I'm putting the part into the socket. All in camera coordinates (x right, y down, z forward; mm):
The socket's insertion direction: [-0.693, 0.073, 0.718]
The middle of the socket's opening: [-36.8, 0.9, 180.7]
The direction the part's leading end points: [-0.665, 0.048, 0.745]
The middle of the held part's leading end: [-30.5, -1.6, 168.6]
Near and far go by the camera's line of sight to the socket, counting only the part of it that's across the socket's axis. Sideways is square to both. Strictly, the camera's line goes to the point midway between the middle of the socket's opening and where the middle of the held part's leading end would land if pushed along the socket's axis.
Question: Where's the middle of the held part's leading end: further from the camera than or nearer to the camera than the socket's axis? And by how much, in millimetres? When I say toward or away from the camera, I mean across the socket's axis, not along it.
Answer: nearer, 3.6 mm

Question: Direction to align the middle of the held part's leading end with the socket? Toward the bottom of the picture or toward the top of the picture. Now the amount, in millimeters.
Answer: down, 2.0 mm

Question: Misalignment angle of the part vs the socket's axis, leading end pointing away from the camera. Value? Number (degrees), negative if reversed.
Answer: 2

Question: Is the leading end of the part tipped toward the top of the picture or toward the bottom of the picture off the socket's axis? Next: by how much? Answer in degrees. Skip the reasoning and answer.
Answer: up, 1°
